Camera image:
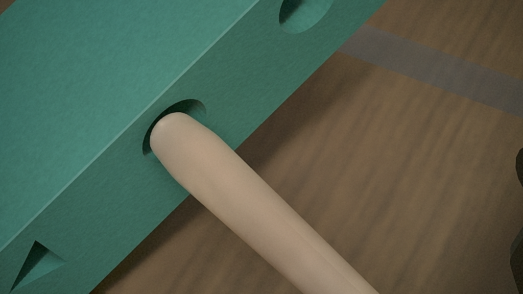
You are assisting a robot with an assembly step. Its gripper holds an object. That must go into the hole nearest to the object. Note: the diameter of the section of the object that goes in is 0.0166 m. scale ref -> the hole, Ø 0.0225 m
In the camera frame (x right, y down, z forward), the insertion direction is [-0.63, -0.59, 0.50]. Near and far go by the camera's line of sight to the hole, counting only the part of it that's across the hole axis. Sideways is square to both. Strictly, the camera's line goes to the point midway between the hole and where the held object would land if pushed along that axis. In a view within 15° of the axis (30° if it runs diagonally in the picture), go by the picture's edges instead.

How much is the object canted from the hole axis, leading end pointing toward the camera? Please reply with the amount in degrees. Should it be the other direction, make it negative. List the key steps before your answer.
Leading end at (165, 128)
50 mm back along its center line: (280, 236)
If it were straight, that would be at (280, 242)
The difference has a component of 4.3 px toward the camera
At about 1.74 px/mm, that's 4.3 / 1.74 = 2.5 mm
Its rear end leans asin(2.5 / 50) = 3° that way, so its leading end points away from the camera
Answer: -3
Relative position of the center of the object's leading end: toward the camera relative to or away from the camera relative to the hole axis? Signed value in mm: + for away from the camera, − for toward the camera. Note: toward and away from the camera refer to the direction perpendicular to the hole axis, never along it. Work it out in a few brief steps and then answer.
Leading end at (165, 128), hole at (174, 131)
Gap along the axis ≈ 1.9 mm
Pushed straight in, it lands at (161, 124)
Its miss has a component of 14.0 px toward the camera
Scale that way ≈ 2.0 px/mm
Offset = 14.0 / 2.0 = 7.0 mm
Answer: -7.0
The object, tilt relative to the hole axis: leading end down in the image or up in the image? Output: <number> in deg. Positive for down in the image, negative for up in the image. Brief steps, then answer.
Leading end at (165, 128)
50 mm back along its center line: (280, 236)
If it were straight, that would be at (280, 242)
The difference has a component of 4.0 px up in the image
At about 3.93 px/mm, that's 4.0 / 3.93 = 1.0 mm
Its rear end leans asin(1.0 / 50) = 1° that way, so its leading end points down in the image
Answer: 1
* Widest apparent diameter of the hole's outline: 79 px
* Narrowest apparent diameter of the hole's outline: 44 px
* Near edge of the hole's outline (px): (158, 115)
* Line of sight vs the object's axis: 53 degrees
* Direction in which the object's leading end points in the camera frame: [-0.63, -0.56, 0.54]
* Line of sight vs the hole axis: 56 degrees
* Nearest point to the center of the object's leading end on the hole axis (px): (178, 135)
